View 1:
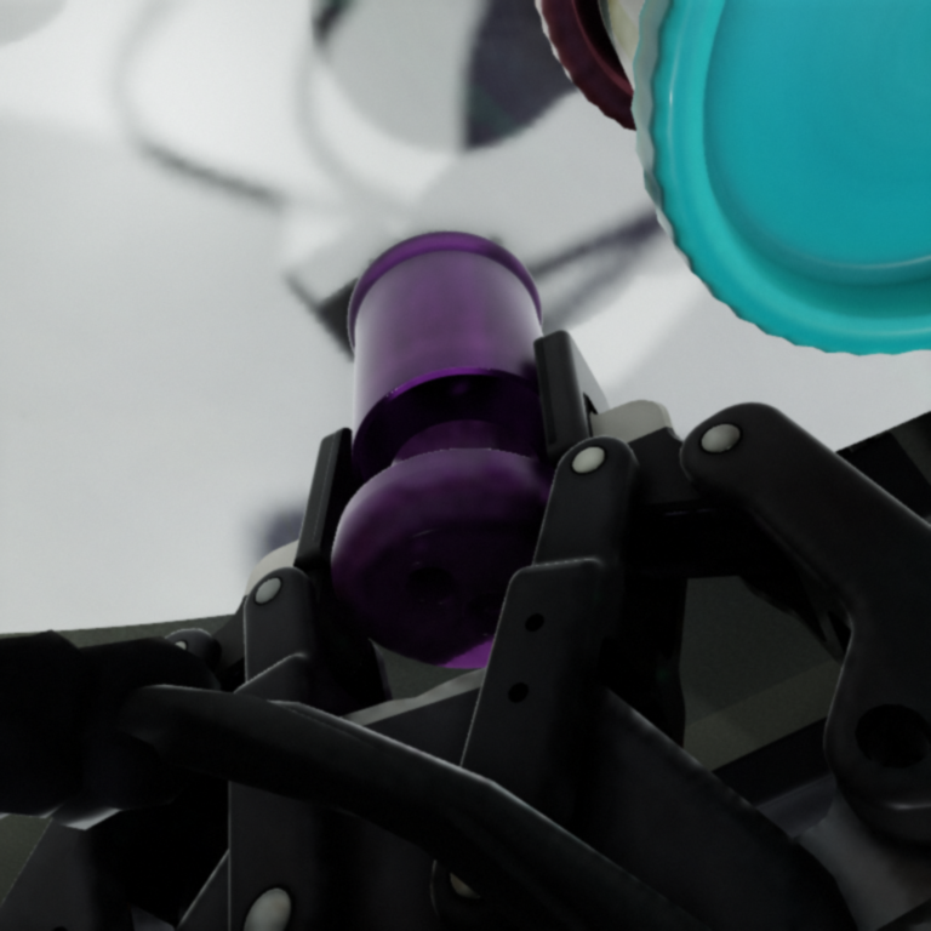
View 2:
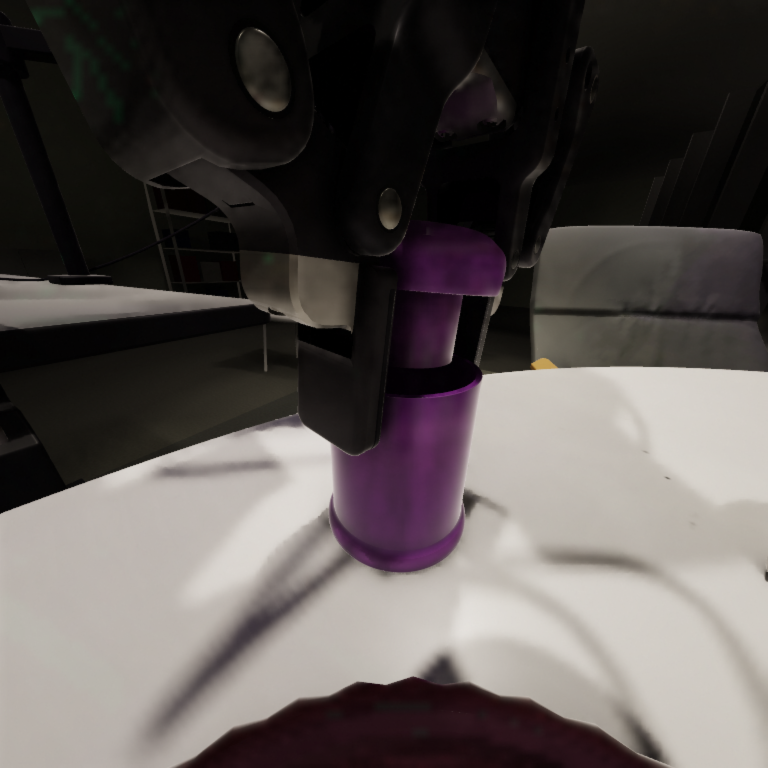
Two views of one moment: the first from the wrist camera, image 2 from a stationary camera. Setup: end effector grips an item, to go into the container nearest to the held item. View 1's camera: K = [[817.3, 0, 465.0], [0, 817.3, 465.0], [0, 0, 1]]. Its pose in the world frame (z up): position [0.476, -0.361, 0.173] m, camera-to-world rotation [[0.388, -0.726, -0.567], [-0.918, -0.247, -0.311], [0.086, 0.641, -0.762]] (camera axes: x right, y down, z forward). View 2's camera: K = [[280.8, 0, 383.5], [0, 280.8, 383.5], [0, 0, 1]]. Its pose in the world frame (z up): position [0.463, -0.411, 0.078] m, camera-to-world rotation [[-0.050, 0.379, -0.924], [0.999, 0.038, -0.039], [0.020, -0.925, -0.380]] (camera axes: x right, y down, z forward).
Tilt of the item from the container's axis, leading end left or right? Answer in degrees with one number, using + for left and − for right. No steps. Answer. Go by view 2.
3.5
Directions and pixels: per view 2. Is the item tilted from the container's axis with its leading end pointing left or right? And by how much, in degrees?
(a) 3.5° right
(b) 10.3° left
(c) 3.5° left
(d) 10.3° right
c
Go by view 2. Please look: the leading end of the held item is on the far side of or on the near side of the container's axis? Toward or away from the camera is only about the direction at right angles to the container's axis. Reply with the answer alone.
Far side
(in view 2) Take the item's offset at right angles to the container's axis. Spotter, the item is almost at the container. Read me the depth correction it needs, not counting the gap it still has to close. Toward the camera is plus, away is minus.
+2 mm
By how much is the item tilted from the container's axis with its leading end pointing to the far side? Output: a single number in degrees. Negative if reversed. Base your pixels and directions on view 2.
-2.0
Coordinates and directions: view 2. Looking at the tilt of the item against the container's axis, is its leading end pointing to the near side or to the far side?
Near side
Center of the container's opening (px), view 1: (463, 460)
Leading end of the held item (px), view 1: (466, 480)
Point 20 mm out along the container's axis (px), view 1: (473, 534)
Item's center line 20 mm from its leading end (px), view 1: (468, 557)
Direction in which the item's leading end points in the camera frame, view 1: [-0.02, -0.65, 0.76]
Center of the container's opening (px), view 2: (403, 365)
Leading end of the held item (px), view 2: (399, 352)
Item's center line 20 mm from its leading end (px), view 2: (407, 277)
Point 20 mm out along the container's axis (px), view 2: (406, 290)
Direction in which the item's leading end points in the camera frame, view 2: [-0.08, 0.93, 0.35]
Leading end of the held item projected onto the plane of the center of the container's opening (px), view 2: (399, 363)
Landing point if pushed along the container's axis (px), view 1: (464, 470)
